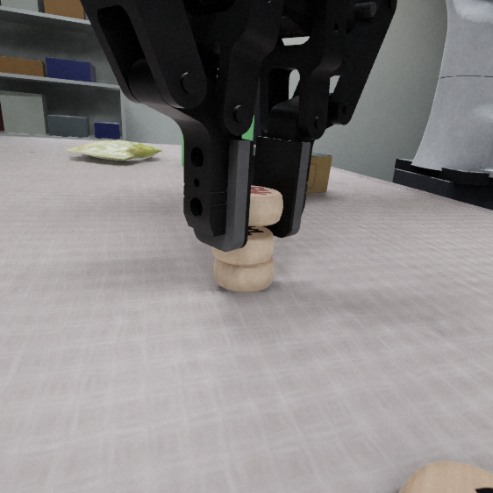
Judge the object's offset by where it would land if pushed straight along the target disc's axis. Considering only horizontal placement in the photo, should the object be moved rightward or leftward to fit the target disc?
It should be moved leftward.
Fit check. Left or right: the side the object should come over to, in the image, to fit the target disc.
Left
